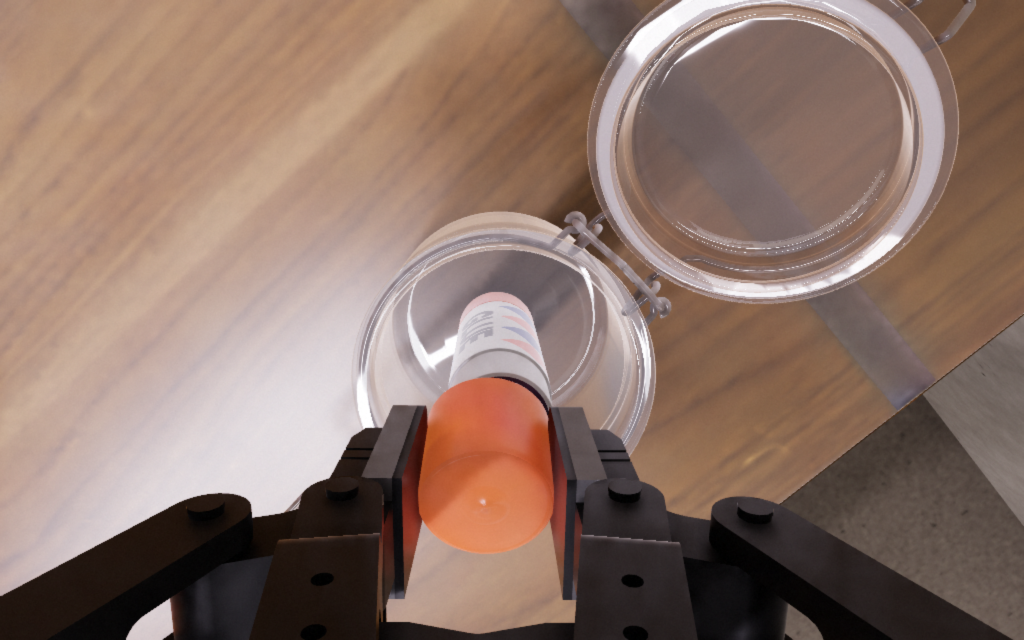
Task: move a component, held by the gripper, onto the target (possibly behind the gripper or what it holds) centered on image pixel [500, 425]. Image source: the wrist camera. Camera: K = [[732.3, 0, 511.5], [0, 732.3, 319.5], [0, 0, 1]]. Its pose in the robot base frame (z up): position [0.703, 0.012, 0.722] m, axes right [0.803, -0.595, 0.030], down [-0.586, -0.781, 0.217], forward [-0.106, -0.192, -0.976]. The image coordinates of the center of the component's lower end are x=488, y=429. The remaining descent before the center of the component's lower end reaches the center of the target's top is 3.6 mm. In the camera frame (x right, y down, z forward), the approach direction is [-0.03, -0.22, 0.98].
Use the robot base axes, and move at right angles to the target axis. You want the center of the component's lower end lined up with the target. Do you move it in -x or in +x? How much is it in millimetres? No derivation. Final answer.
+x, 1.9 mm
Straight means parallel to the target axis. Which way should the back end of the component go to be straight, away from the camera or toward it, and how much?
Toward the camera, 15 degrees.
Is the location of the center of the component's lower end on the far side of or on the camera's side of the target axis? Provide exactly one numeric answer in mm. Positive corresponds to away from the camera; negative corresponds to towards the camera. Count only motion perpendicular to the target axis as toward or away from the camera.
-0.5
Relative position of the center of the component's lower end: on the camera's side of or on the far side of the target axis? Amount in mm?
camera's side, 0.5 mm
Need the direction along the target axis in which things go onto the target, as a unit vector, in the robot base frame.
[0.00, 0.00, -1.00]
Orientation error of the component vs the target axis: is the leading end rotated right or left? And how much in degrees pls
right, 1°
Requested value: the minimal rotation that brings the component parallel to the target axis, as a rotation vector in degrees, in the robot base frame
[-12, 10, 0]
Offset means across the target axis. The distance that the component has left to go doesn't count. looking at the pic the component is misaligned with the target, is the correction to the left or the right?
to the right
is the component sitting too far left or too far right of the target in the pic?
too far left
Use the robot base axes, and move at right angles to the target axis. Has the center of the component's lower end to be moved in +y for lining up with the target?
no
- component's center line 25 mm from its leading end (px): x=485, y=506
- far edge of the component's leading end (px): x=489, y=477
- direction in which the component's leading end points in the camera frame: [-0.01, -0.46, 0.89]
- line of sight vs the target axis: 21°
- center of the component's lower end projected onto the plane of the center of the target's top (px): x=488, y=423
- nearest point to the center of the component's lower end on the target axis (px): x=500, y=431
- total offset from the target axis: 2.8 mm
